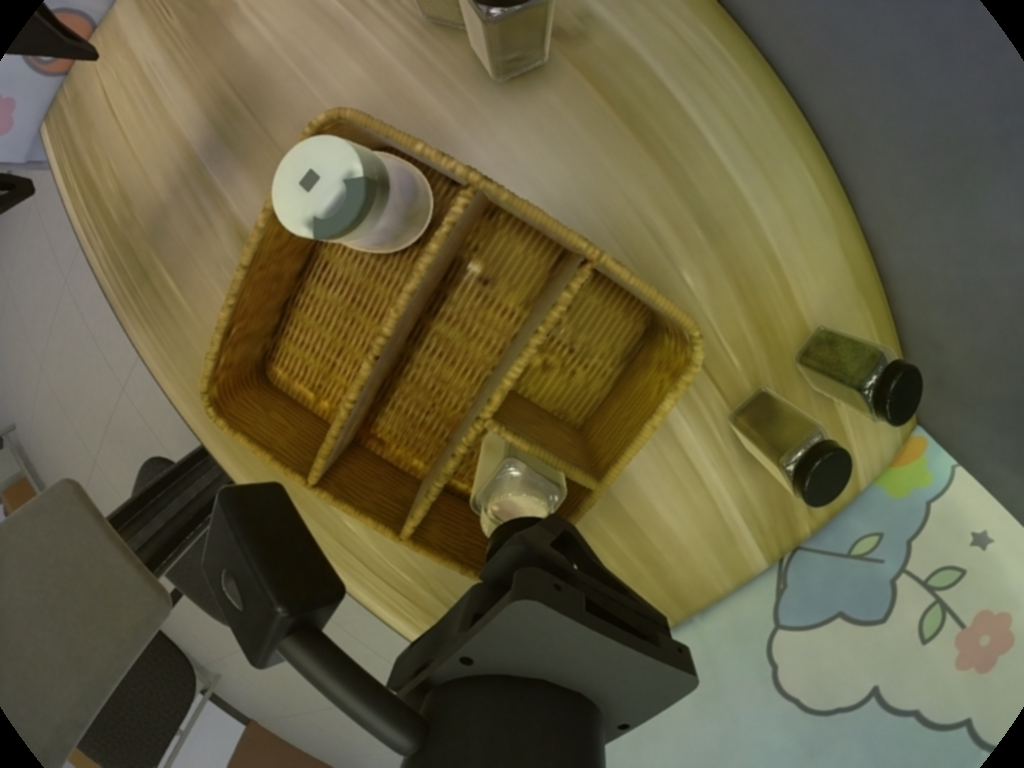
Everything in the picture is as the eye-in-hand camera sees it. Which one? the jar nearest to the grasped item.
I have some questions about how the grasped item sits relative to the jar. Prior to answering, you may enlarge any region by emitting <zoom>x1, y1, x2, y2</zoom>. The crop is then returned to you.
<zoom>440, 450, 610, 620</zoom>
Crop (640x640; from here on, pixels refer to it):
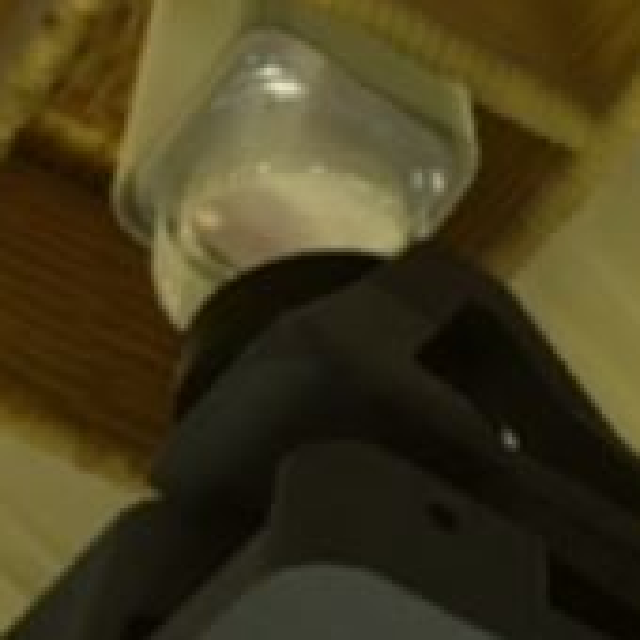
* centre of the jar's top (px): [291, 274]
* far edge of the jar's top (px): [292, 378]
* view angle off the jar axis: 37°
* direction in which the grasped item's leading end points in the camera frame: [0.07, -0.31, 0.95]
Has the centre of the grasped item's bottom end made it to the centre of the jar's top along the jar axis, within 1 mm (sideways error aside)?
no
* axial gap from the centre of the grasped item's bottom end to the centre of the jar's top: 12 mm
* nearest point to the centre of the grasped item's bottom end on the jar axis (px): [290, 328]
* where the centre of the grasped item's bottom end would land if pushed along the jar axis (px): [340, 322]
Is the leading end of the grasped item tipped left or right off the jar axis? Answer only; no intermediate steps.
right
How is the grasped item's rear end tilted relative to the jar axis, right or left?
left
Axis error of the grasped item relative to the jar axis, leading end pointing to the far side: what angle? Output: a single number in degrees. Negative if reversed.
0
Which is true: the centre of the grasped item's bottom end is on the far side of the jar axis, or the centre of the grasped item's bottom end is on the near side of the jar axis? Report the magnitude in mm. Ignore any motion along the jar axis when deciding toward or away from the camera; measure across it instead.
9 mm to the far side
